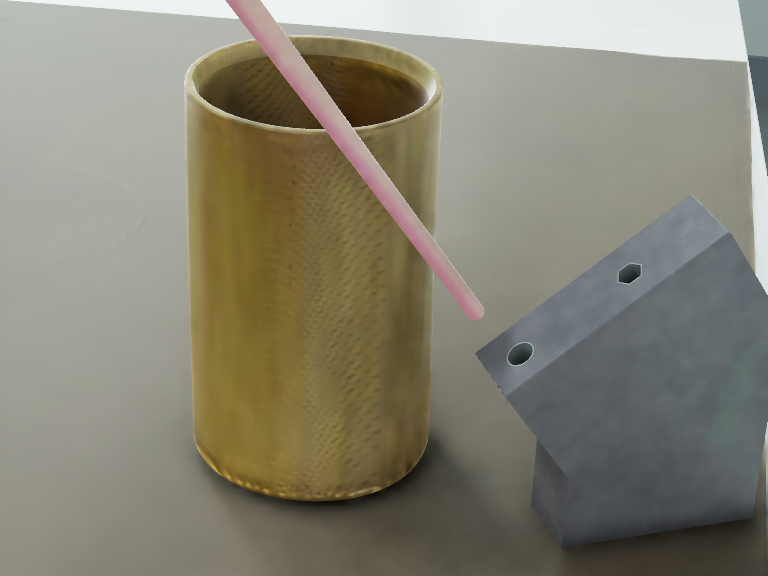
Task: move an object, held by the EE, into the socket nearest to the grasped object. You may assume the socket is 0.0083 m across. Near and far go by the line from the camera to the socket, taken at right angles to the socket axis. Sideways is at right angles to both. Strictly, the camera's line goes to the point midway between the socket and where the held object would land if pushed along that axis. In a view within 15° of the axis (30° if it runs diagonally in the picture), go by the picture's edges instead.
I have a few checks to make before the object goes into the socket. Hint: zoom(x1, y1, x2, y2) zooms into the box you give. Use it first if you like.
zoom(410, 260, 600, 450)
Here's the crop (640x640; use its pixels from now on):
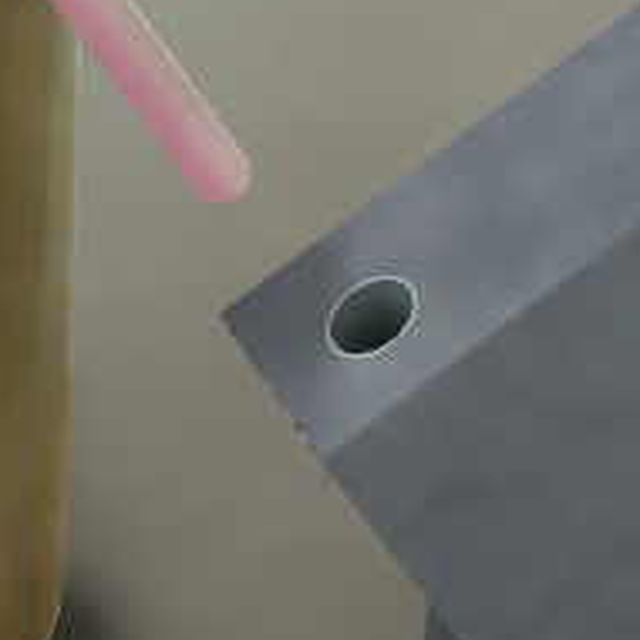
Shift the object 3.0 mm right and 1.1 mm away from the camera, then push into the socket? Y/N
Yes. It's already straight, so go ahead.
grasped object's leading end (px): (230, 186)
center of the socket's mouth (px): (371, 316)
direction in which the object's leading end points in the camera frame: [0.50, 0.63, 0.59]
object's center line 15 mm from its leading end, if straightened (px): (148, 78)
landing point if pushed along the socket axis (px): (349, 343)
